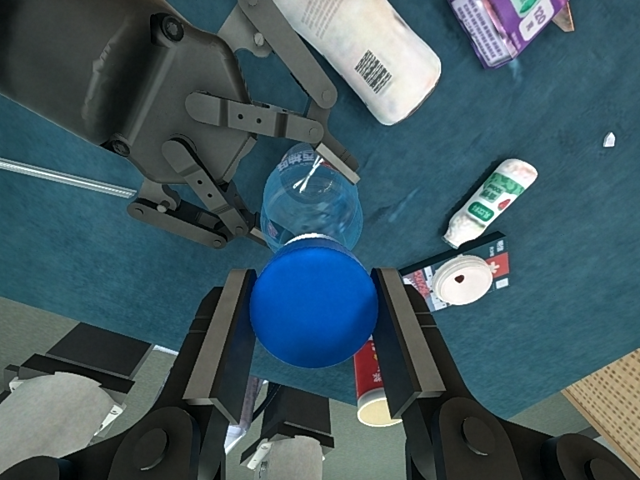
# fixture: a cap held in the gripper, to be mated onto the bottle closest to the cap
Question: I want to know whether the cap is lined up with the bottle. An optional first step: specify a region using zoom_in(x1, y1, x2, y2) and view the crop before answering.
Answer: zoom_in(230, 170, 420, 360)
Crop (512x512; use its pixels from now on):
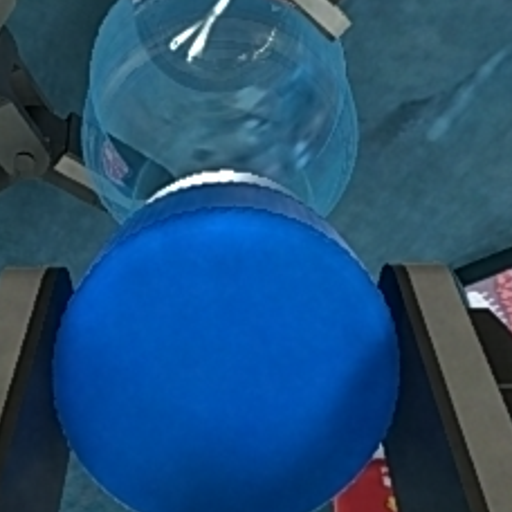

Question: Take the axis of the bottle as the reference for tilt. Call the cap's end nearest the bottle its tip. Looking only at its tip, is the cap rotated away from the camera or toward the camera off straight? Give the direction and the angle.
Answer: Away from the camera, 19°

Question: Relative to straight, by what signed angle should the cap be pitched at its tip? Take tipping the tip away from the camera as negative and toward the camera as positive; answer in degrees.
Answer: +19°

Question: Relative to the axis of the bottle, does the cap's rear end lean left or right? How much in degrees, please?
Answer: right, 1 deg

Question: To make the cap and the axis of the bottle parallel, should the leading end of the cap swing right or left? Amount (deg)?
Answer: right, 1 deg

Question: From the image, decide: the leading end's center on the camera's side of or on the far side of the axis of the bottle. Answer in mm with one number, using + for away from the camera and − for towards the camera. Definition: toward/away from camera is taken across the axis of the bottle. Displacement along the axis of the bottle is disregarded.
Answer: -0.2

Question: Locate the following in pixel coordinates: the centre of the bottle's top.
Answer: [225, 261]

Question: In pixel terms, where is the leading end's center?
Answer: [225, 317]

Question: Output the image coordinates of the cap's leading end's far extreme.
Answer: [229, 446]

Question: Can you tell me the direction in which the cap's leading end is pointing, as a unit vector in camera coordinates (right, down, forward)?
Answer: [-0.05, -0.16, 0.99]

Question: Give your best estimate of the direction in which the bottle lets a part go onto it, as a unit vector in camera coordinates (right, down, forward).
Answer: [-0.04, -0.47, 0.88]

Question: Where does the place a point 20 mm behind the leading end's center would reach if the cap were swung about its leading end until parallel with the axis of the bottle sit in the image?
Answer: [228, 431]

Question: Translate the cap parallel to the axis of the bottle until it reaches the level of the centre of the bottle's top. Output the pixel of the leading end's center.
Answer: [224, 260]
